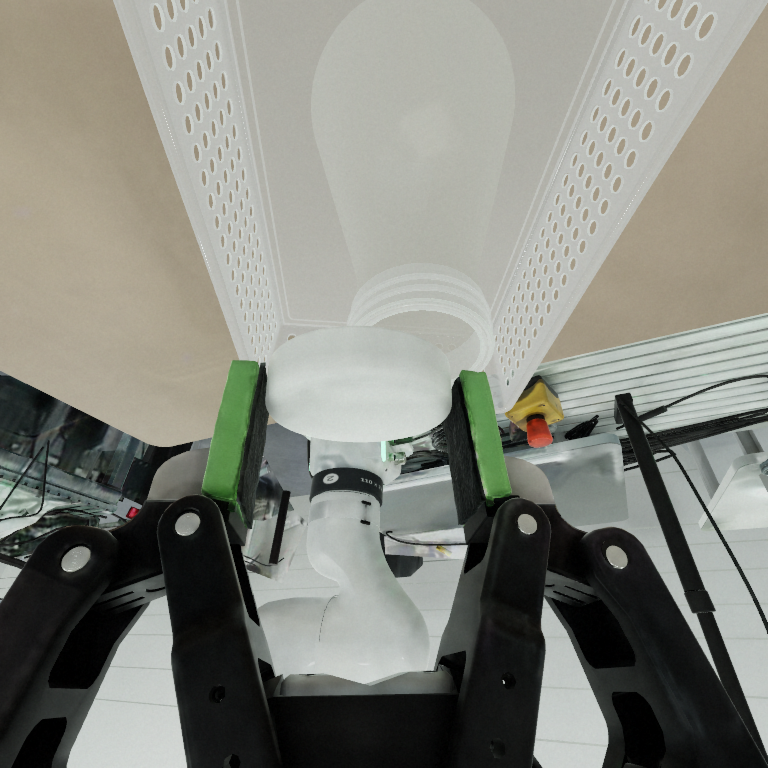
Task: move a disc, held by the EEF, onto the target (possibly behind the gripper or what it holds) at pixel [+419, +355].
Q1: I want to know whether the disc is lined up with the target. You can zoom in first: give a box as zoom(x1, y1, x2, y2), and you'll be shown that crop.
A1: zoom(170, 120, 600, 550)
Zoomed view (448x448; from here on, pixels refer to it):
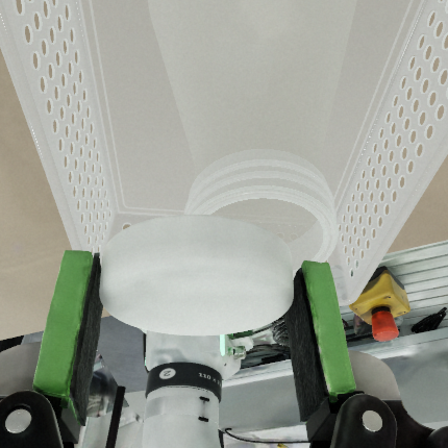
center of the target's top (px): (259, 245)
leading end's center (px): (198, 262)
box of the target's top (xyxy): [181, 188, 337, 287]
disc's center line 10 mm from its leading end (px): (197, 294)
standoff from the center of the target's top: 6.7 mm
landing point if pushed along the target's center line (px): (199, 244)
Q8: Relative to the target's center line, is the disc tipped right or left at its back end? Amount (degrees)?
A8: right, 2.0 degrees
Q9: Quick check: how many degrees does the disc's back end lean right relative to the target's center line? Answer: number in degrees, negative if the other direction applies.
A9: 2.0
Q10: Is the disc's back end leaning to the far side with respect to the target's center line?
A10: yes
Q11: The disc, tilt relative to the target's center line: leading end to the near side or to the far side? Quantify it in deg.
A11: near side, 10.2 degrees
